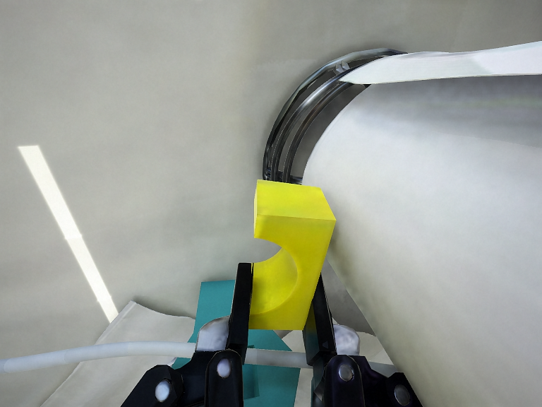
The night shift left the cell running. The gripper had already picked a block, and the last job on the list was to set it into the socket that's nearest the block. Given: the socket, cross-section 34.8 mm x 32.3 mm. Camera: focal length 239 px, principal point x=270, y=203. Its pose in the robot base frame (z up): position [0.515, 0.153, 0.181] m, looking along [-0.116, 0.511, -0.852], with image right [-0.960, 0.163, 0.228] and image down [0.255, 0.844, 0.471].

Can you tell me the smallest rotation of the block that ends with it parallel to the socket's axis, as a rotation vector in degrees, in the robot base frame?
[0, 0, 0]

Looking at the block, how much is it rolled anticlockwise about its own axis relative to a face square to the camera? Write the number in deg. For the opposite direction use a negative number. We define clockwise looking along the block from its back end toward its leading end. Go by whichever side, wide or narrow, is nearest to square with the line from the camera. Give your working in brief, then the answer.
Across its leading end, its midline runs from x=244, y=299 to x=302, y=303
Square to the camera, that would run from x=245, y=294 to x=302, y=308
So it's rolled about 13° anticlockwise
=> 13

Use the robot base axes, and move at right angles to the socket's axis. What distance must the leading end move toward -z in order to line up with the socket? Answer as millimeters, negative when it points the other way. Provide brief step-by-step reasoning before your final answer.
Move to the right ≈ -15.6 mm, along [-0.90, 0.29, 0.32]
Move further from the camera ≈ 5.7 mm, along [-0.30, 0.10, -0.95]
z: -15.6 × 0.32 + 5.7 × -0.95 = -10.4 mm
=> 10.4

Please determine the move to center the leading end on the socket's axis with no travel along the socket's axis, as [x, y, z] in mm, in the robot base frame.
[12.3, -4.0, -10.4]

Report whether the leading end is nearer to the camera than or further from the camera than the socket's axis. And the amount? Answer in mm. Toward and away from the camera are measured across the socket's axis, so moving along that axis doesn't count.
nearer, 5.7 mm

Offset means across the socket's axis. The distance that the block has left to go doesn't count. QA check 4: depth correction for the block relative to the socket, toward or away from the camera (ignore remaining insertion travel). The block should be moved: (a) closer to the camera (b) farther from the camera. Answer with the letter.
b

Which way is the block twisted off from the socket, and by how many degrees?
Clockwise, 11°

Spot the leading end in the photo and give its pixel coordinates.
x=273, y=301

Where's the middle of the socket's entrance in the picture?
x=236, y=372

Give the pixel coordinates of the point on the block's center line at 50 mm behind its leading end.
x=290, y=220

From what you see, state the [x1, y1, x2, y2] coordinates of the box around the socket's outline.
[212, 345, 259, 406]

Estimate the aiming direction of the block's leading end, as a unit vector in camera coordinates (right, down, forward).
[-0.14, 0.88, 0.45]

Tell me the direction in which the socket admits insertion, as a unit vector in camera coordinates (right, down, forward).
[-0.14, 0.88, 0.45]

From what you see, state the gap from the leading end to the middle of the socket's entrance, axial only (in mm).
82.1 mm

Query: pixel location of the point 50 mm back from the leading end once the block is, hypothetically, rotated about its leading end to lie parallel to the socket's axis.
x=290, y=221

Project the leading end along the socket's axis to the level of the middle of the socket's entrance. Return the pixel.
x=256, y=385

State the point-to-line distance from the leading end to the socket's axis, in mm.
16.6 mm
